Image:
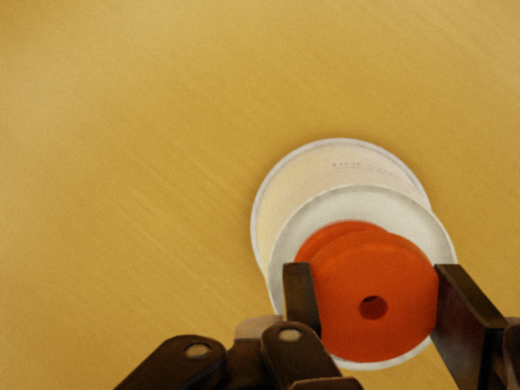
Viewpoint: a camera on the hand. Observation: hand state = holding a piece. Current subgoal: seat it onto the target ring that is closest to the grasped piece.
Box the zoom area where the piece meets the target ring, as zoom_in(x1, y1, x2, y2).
zoom_in(240, 110, 520, 390)
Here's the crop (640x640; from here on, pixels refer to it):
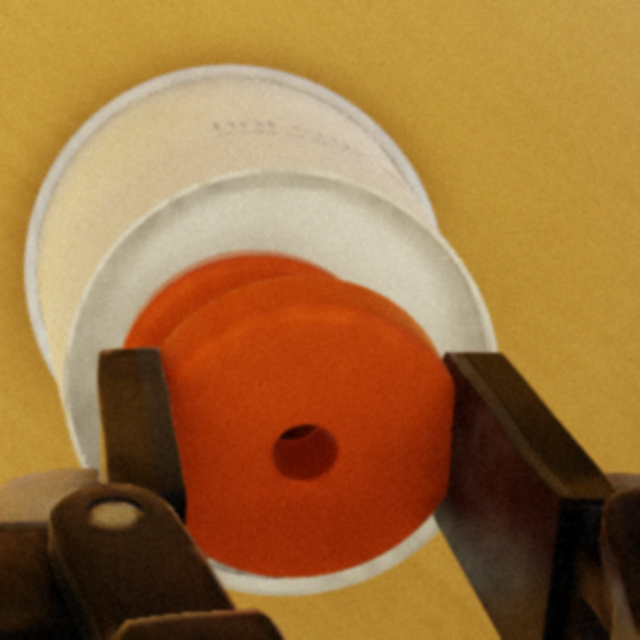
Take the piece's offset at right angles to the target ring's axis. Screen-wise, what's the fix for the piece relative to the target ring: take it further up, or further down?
Take it further down on the screen.
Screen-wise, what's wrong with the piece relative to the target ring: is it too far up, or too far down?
It's too far up on the screen.
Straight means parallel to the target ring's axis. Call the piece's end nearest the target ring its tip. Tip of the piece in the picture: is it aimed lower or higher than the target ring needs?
higher
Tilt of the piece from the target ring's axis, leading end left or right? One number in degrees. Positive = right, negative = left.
-5
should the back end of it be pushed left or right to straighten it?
left
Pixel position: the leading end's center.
(290, 407)
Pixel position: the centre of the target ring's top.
(258, 399)
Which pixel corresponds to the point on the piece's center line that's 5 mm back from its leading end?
(297, 430)
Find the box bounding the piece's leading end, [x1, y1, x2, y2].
[137, 271, 443, 532]
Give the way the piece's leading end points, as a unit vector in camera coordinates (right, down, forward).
[-0.01, -0.40, 0.92]
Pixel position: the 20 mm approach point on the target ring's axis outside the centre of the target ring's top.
(272, 437)
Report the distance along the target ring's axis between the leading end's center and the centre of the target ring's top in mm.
Can't tell exactly when looking along the axis: about 1 to 20 mm. A side view would help.
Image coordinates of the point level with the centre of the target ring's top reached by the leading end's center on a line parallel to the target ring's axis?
(280, 386)
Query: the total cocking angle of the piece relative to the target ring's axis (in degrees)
20°
